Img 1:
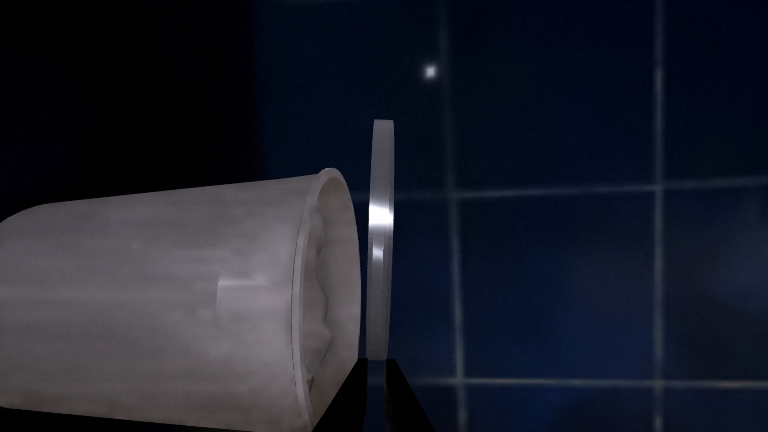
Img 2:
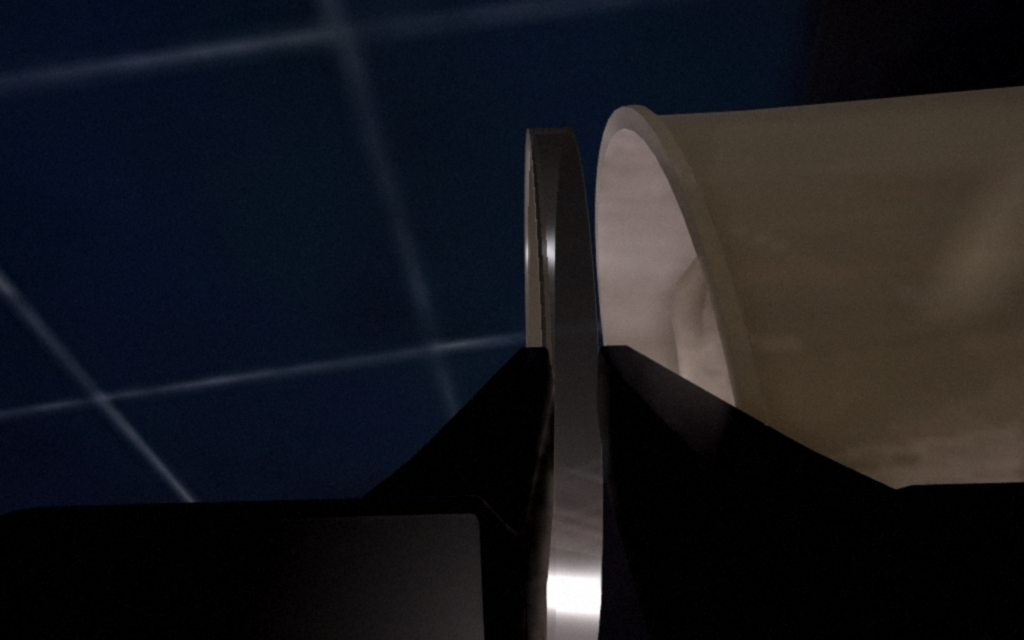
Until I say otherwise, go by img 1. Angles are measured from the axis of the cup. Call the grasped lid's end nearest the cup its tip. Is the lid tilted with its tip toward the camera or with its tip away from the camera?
It's tilted 7° with its tip toward the camera.

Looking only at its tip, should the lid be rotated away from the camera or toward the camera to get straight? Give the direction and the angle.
Away from the camera, 7°

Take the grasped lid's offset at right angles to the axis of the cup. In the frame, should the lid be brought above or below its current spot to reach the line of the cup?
Below

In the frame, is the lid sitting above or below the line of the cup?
Above

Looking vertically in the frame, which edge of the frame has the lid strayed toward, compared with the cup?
The top edge

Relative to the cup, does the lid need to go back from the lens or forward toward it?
Forward toward the lens, 20.6 mm.

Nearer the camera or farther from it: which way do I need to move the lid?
Nearer the camera.

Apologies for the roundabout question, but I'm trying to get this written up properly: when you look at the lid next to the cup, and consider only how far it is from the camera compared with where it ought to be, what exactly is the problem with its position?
It's too far from the camera

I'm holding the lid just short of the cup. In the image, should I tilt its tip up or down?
Down
